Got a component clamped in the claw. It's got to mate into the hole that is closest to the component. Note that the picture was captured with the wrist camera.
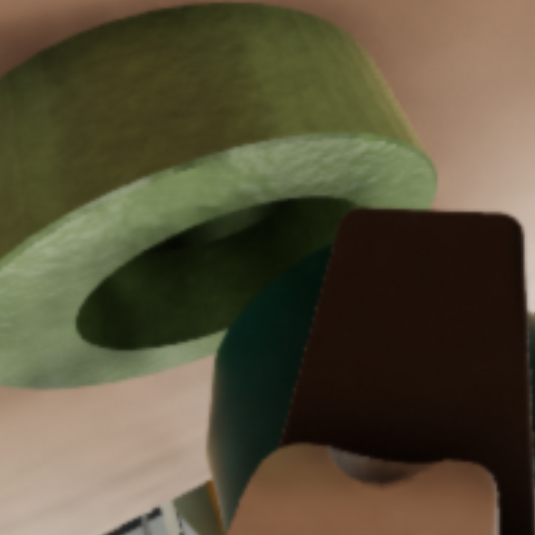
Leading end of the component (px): (323, 312)
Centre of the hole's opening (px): (239, 278)
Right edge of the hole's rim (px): (369, 224)
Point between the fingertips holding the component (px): (440, 298)
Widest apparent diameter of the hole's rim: 312 px
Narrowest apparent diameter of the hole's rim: 109 px
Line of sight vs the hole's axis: 68.8 deg
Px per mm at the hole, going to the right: 5.0
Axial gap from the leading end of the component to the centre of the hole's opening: 15 mm
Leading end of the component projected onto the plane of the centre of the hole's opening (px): (296, 244)
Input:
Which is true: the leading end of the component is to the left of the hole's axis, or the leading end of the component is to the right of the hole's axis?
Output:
Right
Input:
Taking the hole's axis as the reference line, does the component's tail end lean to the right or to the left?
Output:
Right
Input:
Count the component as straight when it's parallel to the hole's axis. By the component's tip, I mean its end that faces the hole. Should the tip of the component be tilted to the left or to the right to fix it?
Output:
The tip should be tilted to the right.
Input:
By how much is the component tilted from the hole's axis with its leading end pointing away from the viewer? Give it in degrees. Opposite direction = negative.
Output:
10.2
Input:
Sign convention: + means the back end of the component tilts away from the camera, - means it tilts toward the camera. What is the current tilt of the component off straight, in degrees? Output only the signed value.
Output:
-10.2
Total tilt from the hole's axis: 14.0 deg
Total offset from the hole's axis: 14 mm
